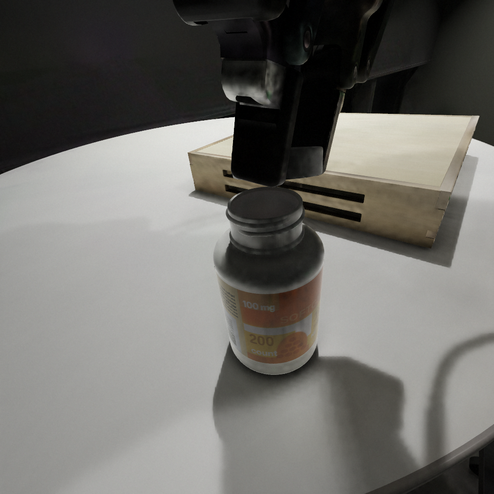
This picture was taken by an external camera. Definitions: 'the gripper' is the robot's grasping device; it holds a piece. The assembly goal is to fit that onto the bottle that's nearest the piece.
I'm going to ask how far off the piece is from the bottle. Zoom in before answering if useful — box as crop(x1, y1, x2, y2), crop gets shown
crop(190, 130, 380, 320)
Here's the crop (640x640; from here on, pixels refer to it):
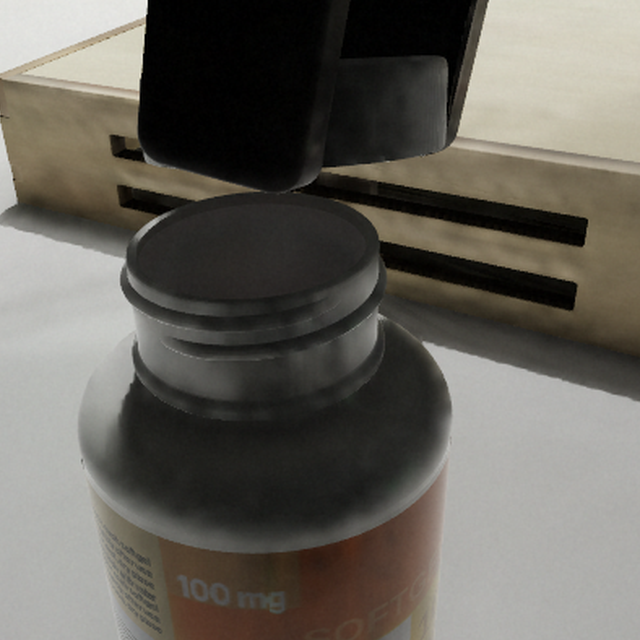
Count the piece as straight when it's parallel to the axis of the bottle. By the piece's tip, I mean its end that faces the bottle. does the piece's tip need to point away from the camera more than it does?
yes
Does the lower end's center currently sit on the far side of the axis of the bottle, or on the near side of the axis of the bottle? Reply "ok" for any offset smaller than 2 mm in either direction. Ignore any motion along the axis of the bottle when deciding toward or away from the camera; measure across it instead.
far side
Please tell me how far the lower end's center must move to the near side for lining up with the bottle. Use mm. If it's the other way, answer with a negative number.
6.7
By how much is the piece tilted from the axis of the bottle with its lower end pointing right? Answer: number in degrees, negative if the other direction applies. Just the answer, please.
-1
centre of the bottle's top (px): (250,240)
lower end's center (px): (292,150)
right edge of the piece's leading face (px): (443,143)
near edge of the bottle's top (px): (250,304)
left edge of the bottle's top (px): (124,248)
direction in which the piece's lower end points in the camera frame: [0.06, 0.93, 0.35]
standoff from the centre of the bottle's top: 9.8 mm
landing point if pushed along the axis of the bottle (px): (294,217)
